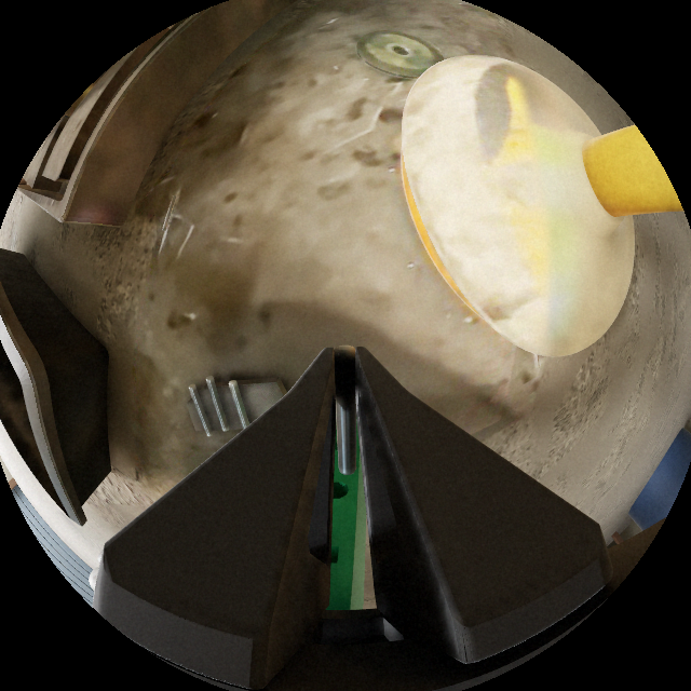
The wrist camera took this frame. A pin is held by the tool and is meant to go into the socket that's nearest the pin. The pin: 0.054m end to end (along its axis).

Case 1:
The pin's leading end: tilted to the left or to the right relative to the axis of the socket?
left

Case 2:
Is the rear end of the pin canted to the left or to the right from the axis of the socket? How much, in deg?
right, 6°

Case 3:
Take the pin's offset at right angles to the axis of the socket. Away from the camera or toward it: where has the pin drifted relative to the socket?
Toward it

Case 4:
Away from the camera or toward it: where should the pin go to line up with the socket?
Away from it

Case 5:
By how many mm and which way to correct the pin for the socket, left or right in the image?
6 mm left

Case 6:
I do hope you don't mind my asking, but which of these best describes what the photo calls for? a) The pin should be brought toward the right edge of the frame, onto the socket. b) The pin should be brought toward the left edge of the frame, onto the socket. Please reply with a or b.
b

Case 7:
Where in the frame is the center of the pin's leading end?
[347, 470]

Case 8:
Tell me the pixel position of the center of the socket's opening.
[337, 490]

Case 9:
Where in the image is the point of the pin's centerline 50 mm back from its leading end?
[344, 358]

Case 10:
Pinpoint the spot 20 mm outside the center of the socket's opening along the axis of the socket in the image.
[330, 461]

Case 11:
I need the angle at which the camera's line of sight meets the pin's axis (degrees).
45°

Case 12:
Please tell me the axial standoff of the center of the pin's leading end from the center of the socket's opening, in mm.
21 mm

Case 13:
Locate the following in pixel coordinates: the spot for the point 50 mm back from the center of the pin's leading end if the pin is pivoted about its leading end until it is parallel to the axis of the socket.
[328, 359]

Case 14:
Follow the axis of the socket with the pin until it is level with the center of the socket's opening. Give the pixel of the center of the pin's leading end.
[353, 500]
